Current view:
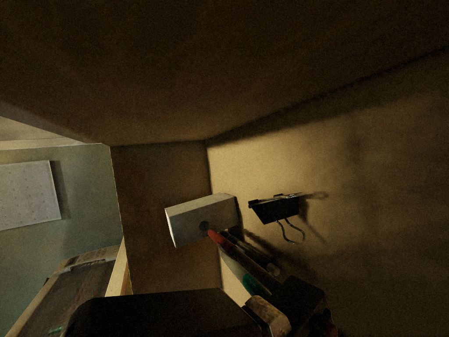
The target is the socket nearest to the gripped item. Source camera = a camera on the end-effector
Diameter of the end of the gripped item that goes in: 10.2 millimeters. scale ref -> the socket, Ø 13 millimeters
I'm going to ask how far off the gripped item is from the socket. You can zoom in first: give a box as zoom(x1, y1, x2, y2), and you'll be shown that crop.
zoom(170, 200, 270, 300)
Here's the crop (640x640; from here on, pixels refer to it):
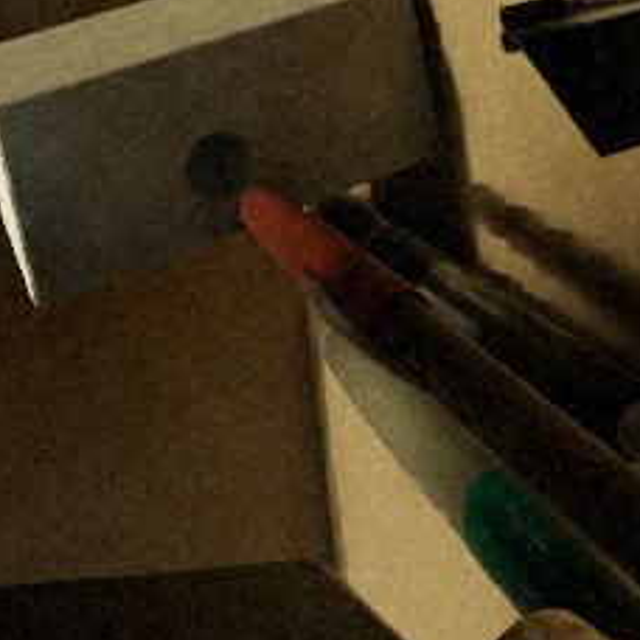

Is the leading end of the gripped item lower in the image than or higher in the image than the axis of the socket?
lower

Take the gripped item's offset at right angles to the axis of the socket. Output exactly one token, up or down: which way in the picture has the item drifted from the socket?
down

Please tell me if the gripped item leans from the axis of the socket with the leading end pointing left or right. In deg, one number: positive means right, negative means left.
-3

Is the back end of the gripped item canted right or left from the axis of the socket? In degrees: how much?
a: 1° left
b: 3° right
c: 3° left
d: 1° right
b
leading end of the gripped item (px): (258, 206)
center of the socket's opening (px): (217, 166)
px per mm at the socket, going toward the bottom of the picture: 5.3
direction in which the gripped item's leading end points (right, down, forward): [-0.44, 0.00, 0.90]
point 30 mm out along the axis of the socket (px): (270, 218)
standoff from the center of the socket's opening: 6.0 mm
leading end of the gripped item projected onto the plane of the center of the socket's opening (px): (248, 196)
